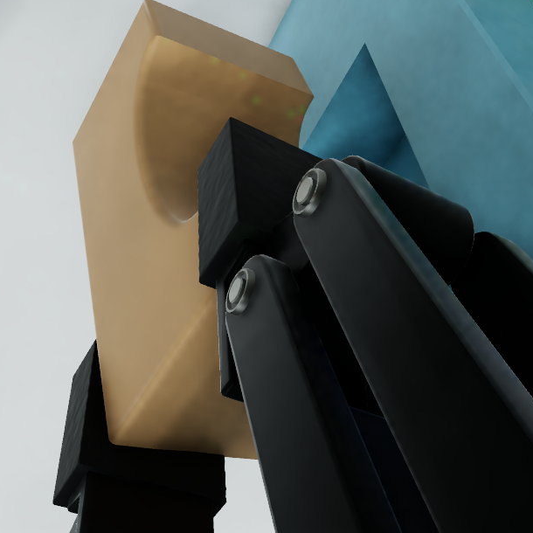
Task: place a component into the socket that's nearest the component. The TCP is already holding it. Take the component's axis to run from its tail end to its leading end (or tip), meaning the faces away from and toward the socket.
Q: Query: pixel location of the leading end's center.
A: [301, 236]
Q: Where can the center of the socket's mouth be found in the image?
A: [358, 221]
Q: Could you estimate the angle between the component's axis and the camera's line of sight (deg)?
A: 57 deg
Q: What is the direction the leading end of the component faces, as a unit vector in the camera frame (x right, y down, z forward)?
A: [0.82, 0.24, 0.52]
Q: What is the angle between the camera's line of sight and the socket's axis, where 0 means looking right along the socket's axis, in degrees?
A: 62 deg
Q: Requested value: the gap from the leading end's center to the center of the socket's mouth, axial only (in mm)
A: 6.9 mm
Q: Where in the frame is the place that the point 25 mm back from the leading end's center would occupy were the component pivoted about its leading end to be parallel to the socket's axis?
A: [144, 194]
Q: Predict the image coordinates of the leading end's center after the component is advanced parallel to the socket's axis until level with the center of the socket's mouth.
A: [340, 247]
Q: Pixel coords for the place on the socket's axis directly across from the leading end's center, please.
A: [319, 210]
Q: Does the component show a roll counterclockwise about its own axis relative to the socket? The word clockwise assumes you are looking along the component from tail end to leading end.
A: yes
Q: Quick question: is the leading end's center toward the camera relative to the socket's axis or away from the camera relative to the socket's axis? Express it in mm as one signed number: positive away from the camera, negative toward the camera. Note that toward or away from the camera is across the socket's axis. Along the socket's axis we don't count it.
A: 3.6
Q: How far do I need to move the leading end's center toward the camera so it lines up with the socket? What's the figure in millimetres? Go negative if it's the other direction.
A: 3.6
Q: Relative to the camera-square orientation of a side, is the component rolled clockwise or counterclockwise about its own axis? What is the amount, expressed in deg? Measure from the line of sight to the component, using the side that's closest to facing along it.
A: clockwise, 35 deg
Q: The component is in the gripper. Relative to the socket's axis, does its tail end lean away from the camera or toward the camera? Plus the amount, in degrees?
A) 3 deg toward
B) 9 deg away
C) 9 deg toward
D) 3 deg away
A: C
